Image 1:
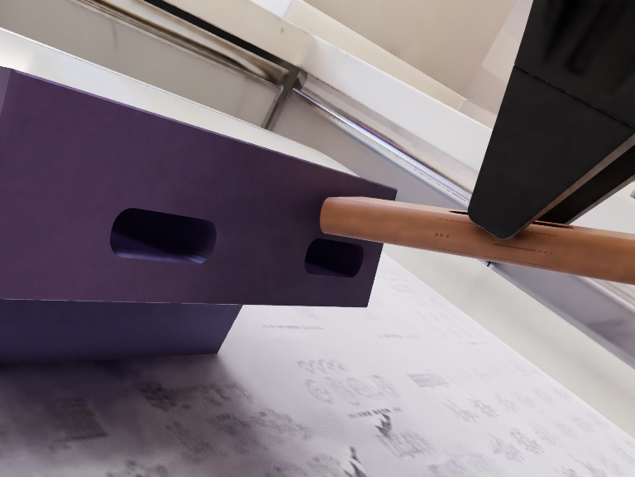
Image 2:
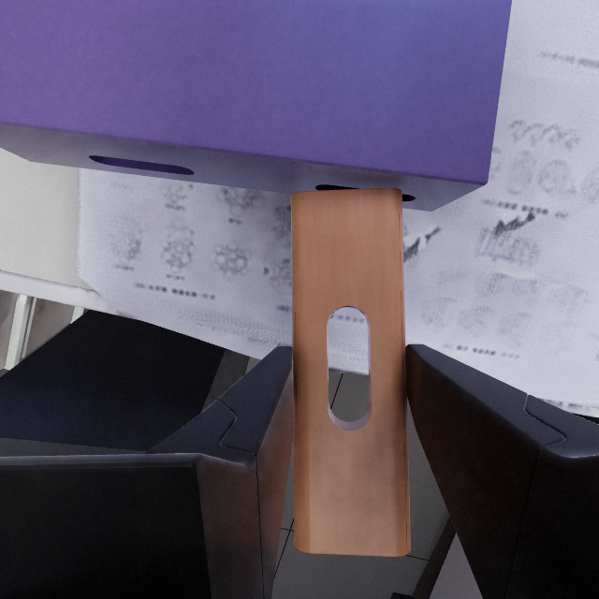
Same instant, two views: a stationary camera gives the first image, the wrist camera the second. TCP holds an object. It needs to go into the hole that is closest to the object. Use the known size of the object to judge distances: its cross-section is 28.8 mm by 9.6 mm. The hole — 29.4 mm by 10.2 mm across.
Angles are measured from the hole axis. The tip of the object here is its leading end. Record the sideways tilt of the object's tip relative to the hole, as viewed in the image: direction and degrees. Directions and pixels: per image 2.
Left, 8°
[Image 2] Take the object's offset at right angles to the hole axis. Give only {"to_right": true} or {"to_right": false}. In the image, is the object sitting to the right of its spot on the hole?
{"to_right": false}
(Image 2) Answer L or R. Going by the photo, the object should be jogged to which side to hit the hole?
R
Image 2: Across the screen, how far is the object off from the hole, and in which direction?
5 mm to the left
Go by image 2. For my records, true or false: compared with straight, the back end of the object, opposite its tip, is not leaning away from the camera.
True
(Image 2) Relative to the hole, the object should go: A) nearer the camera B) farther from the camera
B
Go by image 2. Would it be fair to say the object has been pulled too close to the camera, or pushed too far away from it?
pulled
